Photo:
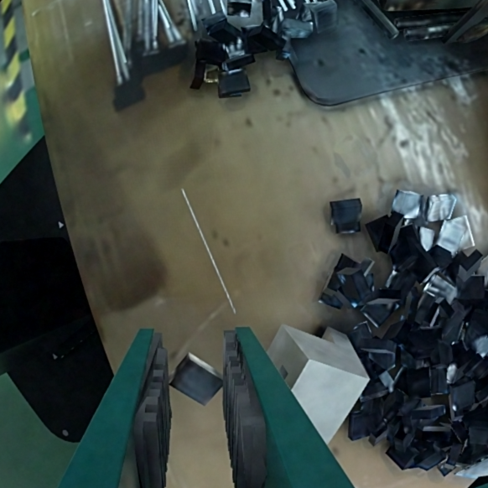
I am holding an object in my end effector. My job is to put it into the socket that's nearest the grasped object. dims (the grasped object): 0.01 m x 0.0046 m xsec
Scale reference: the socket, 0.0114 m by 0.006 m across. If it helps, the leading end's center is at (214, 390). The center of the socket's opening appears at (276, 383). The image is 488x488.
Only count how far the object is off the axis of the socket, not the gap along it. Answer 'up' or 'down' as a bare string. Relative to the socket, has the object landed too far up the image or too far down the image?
down
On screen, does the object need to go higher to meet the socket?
Yes
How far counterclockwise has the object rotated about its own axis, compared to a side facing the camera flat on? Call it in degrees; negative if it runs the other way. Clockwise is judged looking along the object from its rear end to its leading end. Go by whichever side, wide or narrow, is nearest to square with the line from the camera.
-21
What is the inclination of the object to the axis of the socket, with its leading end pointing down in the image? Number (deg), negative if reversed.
+13
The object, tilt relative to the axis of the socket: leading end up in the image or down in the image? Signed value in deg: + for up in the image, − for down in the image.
-13
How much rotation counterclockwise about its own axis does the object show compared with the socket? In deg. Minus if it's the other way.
+1
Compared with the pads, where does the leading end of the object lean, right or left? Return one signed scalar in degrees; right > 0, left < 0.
+51
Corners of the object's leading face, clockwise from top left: (223, 374), (226, 382), (204, 406), (203, 398)
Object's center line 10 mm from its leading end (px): (187, 373)
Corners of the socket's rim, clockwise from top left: (282, 364), (288, 373), (270, 403), (265, 393)
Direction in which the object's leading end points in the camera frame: [0.78, 0.59, 0.22]
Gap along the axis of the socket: 18.9 mm
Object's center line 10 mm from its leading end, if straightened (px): (182, 380)
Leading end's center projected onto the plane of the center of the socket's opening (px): (268, 406)
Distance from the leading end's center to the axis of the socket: 7.6 mm
